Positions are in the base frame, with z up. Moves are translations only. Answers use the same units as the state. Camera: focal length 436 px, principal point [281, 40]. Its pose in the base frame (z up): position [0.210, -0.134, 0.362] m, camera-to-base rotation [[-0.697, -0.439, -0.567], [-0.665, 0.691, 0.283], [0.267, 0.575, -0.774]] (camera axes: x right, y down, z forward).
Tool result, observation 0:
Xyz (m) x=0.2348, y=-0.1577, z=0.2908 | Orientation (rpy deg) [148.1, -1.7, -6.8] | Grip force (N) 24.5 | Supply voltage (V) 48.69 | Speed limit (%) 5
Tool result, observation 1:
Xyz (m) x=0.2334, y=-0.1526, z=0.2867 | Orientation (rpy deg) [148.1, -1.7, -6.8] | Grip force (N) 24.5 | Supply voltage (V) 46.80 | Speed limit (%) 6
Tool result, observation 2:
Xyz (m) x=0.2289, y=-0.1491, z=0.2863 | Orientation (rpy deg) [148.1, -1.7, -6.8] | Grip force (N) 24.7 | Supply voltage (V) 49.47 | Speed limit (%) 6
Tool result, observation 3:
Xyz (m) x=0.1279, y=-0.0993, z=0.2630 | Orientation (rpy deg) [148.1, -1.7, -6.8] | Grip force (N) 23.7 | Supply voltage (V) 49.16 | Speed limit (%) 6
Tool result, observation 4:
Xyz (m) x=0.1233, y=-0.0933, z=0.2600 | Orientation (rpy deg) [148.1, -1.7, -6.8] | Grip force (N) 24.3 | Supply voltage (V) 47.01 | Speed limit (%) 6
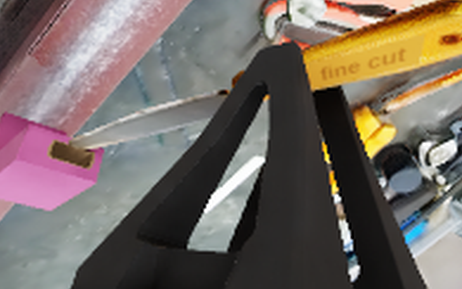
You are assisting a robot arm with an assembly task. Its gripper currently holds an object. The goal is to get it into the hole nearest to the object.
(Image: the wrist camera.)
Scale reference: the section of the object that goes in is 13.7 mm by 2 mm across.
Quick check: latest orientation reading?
[148.1, -1.7, -6.8]
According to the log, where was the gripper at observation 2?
x=0.2289, y=-0.1491, z=0.2863
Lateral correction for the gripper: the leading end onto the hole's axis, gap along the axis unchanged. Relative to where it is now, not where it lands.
x=-0.0017, y=0.0010, z=0.0030
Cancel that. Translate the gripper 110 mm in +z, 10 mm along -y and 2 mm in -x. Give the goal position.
x=0.1213, y=-0.1033, z=0.3700
